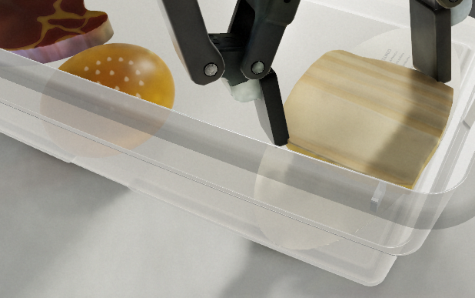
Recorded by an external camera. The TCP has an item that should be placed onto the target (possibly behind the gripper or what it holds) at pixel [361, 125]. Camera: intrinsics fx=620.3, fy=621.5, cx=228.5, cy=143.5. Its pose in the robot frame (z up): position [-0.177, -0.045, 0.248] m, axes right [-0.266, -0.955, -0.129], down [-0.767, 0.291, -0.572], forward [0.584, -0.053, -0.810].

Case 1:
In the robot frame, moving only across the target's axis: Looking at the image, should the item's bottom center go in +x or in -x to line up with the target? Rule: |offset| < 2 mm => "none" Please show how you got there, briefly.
Move right ≈ -0.4 mm, along [-0.44, -0.90, 0.00]
Move away from the camera ≈ 8.2 mm, along [0.90, -0.44, 0.00]
x: -0.4 × -0.44 + 8.2 × 0.9 = 7.6 mm
So: +x
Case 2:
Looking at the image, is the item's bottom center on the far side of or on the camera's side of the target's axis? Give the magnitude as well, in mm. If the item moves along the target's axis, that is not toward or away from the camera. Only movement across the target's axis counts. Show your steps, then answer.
Bottom at [363, 120], target at [361, 125]
Gap along the axis ≈ 15.0 mm
Pushed straight on, it lands at [361, 139]
Its miss has a component of 14.1 px towards the camera
Scale that way ≈ 1.73 px/mm
Offset = 14.1 / 1.73 = 8.2 mm
So: Camera's side, 8.2 mm
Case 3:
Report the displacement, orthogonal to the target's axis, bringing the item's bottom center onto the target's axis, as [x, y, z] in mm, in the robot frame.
[7.5, -3.2, 0.0]
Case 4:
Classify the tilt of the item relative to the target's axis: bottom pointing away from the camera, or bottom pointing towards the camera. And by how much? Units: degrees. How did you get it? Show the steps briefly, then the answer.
If it were straight, the item would be seen about 37° from end-on
It's seen about 37° from end-on
Its back end leans 37 - 37 = 0°
So: 0°
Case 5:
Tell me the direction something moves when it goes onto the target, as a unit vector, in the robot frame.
[0.00, 0.00, -1.00]
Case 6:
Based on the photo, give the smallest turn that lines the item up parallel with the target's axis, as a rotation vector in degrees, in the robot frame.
[0, 0, 0]
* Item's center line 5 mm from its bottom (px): [363, 113]
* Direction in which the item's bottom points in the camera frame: [0.13, 0.57, 0.81]
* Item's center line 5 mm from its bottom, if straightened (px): [363, 113]
